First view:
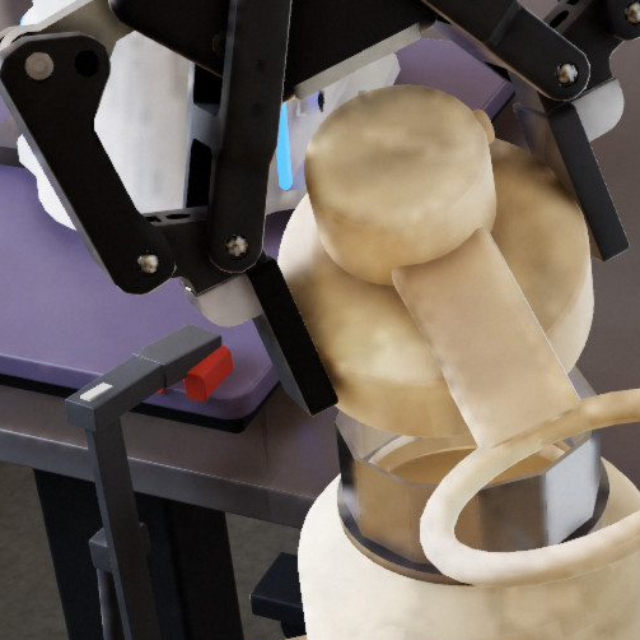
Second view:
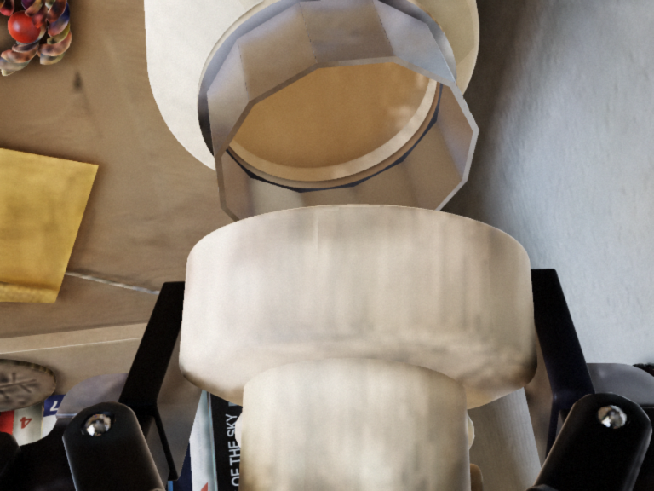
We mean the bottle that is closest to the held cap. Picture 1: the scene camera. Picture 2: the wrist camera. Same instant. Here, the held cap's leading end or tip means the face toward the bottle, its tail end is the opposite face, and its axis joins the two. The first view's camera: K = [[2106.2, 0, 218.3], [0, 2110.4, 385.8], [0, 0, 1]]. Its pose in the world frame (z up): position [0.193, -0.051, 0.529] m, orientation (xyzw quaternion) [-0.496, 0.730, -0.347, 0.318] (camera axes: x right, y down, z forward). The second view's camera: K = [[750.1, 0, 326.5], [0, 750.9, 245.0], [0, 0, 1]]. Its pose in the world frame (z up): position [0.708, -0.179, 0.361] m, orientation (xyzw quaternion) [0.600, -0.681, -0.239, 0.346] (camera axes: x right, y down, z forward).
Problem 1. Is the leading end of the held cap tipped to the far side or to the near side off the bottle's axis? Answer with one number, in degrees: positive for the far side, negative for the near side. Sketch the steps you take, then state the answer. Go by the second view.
If it were straight, the held cap would be seen about 52° from end-on
It's seen about 71° from end-on
Its tail end leans 71 - 52 = 19° to the far side, so its leading end points to the near side
=> -19
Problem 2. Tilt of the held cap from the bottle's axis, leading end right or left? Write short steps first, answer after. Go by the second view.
Leading end at [356, 268]
30 mm back along its center line: [356, 413]
If it were straight, that would be at [391, 392]
The difference has a component of 40.6 px left
At about 5.24 px/mm, that's 40.6 / 5.24 = 7.7 mm
Its tail end leans asin(7.7 / 30) = 15° that way, so its leading end points right
=> right
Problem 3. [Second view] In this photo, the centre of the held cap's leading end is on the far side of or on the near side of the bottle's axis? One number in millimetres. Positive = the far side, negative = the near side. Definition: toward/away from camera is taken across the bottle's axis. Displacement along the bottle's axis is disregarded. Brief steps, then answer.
The second view: leading end at [356, 268], bottle at [347, 169]
The first view: leading end at [441, 309], bottle at [465, 411]
Let g be the gap along the axis, d the offset away from the second view's camera, and s the offset to the right in the second view
s ≈ -4.2 mm
In the second view it looks 20.5 mm out along the axis: 0.7 g + 0.71 d + 0.01 s = 20.5
In the first view it looks 23.9 mm out along the axis: 0.82 g - 0.49 d + 0.3 s = 23.9
Solving: g = 30.2 mm, d = -0.8 mm
=> -0.8
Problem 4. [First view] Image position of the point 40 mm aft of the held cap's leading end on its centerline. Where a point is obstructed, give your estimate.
[421, 208]
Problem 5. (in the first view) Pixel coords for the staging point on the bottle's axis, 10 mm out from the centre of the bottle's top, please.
[463, 376]
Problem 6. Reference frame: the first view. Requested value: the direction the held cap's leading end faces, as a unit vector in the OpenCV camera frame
[0.19, 0.52, 0.83]
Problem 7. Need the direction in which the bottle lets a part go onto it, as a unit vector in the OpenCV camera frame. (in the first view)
[0.12, 0.82, 0.56]
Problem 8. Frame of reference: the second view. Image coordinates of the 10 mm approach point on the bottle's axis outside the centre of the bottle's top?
[356, 198]
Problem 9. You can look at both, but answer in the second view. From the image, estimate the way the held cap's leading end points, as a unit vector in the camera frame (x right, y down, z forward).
[0.01, -0.94, 0.35]
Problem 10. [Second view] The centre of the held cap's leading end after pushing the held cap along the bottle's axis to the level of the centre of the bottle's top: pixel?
[329, 171]
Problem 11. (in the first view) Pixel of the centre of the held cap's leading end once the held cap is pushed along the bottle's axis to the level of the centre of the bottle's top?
[449, 415]
